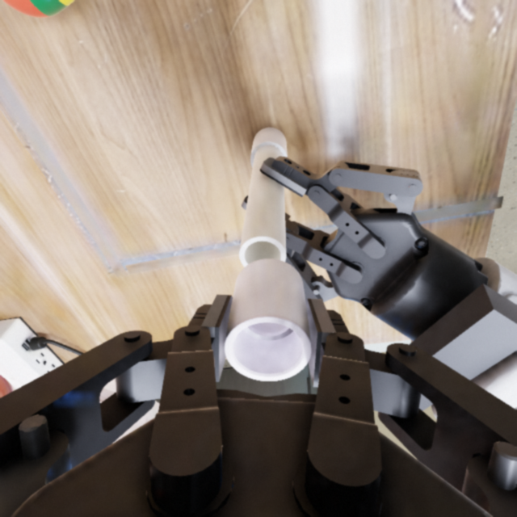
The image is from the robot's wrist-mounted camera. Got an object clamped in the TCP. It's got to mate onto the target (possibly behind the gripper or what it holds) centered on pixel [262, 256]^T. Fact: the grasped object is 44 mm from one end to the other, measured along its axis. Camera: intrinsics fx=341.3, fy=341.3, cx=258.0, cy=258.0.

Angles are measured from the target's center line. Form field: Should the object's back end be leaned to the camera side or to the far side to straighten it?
The back end should be leaned 8° to the far side.
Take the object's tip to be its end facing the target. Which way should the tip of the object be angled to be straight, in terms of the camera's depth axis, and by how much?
Toward the camera, 8°
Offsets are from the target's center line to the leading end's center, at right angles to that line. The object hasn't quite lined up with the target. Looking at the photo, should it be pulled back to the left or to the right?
It should be pulled back to the left.
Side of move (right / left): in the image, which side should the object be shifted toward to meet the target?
Left
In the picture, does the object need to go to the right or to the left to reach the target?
It needs to go to the left.
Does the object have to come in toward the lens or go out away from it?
out
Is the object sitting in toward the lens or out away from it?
in
